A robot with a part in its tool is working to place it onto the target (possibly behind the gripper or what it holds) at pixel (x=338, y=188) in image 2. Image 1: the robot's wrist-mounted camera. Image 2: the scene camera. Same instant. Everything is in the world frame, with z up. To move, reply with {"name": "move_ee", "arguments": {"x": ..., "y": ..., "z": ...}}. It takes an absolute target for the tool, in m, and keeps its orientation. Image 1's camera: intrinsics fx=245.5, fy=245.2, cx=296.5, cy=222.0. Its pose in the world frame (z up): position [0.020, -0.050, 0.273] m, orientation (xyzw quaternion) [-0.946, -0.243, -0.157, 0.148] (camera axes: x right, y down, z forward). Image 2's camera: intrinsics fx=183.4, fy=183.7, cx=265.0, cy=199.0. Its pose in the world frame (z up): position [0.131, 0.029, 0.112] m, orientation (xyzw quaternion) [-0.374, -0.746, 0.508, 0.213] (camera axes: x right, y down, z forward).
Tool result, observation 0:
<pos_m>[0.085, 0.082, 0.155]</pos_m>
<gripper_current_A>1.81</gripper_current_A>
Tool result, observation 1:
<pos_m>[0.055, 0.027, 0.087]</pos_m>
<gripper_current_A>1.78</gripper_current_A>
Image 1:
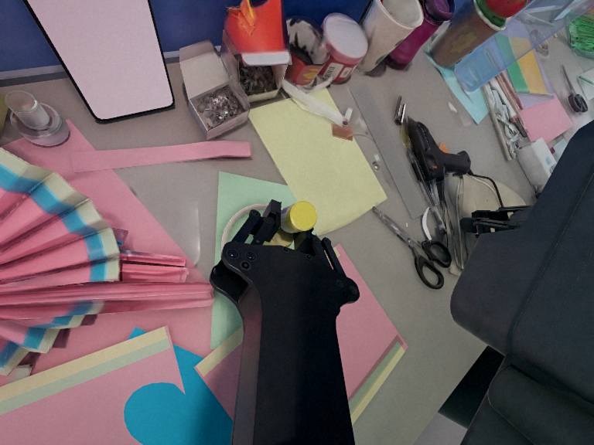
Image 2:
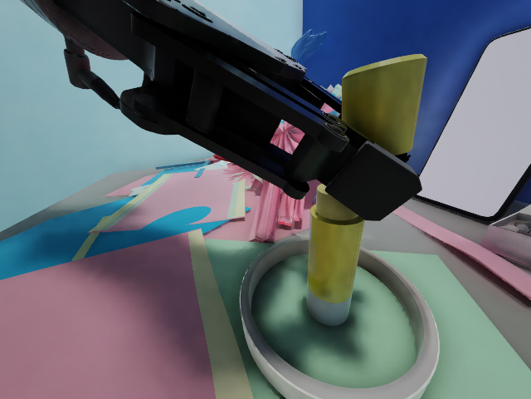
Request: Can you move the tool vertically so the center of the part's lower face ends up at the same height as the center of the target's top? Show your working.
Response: Now at [0.055, 0.027, 0.087]
Move by [0.000, 0.000, -0.014]
x: 0.055 + 0.000 = 0.055
y: 0.027 + 0.000 = 0.027
z: 0.087 - 0.014 = 0.073
Answer: {"name": "move_ee", "arguments": {"x": 0.055, "y": 0.027, "z": 0.073}}

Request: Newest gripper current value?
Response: 1.78 A

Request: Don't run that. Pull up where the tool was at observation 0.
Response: [0.085, 0.082, 0.155]
